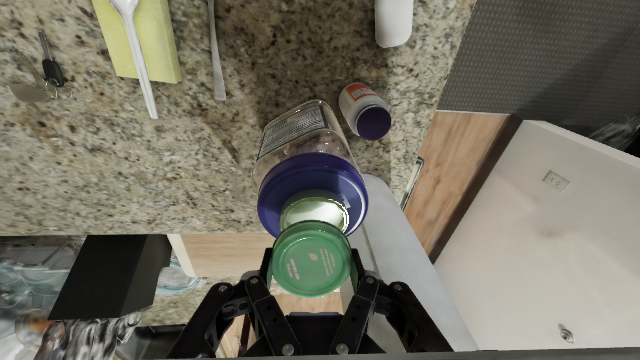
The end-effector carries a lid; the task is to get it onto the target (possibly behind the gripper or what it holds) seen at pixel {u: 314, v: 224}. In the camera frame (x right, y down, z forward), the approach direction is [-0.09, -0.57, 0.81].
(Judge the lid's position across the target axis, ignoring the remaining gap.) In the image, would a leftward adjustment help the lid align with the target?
No
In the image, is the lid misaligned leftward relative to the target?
Yes
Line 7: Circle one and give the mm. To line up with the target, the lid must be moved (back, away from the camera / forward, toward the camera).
Forward, toward the camera, 12.0 mm
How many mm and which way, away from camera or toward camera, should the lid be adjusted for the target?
12.0 mm toward the camera.
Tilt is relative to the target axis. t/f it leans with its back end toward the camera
true
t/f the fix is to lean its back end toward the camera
false
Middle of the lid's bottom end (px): (311,255)
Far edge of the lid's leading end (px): (314,288)
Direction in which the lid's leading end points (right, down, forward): [-0.05, -0.28, 0.96]
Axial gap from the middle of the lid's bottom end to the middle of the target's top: 25.8 mm
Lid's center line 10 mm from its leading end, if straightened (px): (312,265)
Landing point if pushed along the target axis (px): (310,233)
